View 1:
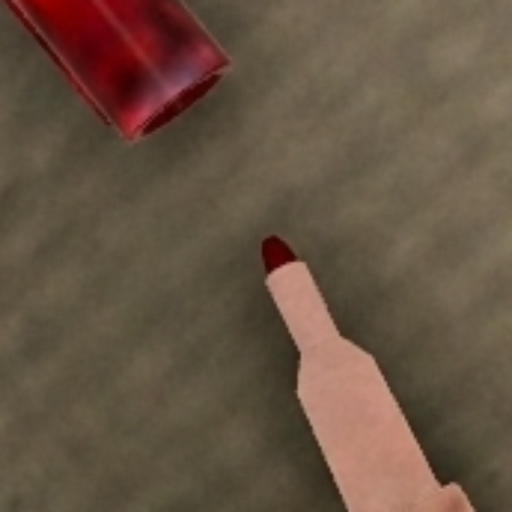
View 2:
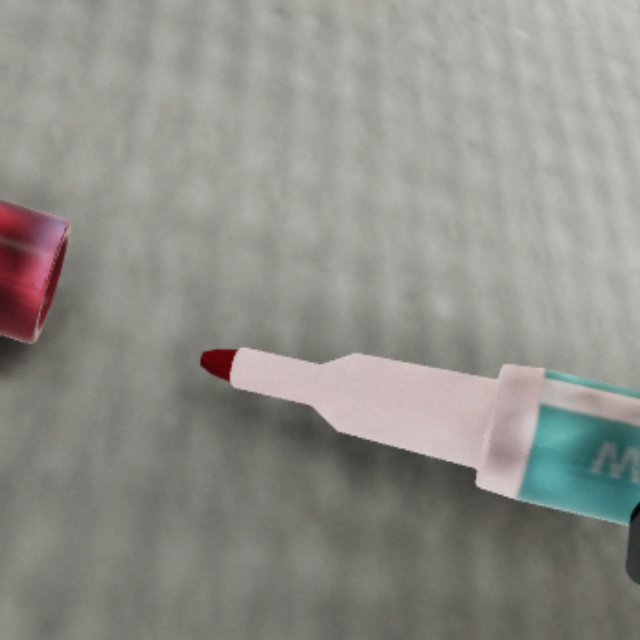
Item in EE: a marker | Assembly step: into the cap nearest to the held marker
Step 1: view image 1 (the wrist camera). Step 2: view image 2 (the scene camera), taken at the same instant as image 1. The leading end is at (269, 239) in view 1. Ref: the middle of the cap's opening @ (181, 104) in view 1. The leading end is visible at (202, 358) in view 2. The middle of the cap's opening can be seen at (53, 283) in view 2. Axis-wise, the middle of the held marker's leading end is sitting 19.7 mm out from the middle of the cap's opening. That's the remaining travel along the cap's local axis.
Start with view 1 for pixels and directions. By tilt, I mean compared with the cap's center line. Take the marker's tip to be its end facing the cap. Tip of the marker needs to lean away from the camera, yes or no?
No
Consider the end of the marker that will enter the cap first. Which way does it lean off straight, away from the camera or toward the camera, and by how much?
Away from the camera, 18°
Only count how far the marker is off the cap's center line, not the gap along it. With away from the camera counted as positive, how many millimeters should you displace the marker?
-3.2 mm
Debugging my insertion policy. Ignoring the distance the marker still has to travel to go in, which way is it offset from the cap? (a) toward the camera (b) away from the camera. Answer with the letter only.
b
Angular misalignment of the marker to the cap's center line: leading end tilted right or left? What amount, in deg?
right, 11°
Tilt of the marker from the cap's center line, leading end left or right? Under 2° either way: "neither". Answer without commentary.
right
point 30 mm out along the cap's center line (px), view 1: (333, 296)
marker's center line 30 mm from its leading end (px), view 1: (374, 456)
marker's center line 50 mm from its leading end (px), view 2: (594, 448)
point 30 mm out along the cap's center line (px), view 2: (289, 355)
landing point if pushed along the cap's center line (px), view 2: (45, 311)
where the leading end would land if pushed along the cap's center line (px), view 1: (171, 116)
